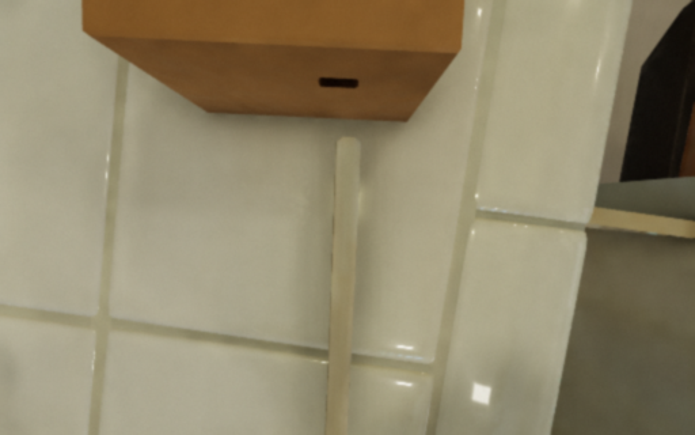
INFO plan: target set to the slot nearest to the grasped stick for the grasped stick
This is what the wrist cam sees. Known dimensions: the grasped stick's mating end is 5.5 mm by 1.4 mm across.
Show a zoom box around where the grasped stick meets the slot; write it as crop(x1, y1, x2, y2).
crop(220, 60, 460, 300)
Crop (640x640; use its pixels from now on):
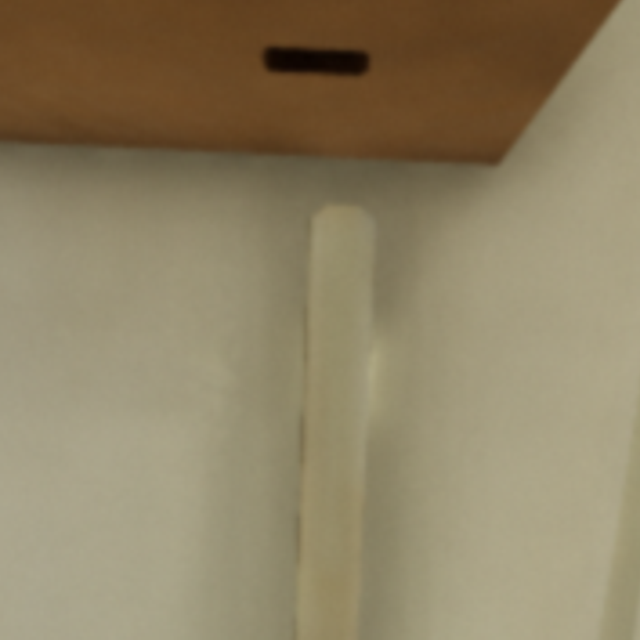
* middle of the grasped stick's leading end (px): (343, 206)
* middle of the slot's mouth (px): (315, 61)
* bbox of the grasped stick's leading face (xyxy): [308, 203, 378, 210]
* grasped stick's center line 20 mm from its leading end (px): (330, 461)
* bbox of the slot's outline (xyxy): [261, 47, 369, 75]
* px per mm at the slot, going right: 13.2
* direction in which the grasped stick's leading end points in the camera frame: [0.05, -0.99, -0.14]
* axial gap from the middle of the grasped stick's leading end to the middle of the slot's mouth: 10.7 mm
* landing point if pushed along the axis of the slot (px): (349, 64)
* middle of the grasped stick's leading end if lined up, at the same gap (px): (309, 204)
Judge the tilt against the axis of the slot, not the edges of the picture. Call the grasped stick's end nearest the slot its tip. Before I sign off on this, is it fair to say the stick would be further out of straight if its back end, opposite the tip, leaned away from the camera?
Yes
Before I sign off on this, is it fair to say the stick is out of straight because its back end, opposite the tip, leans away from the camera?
Yes
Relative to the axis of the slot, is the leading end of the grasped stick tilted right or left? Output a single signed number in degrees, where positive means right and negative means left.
0
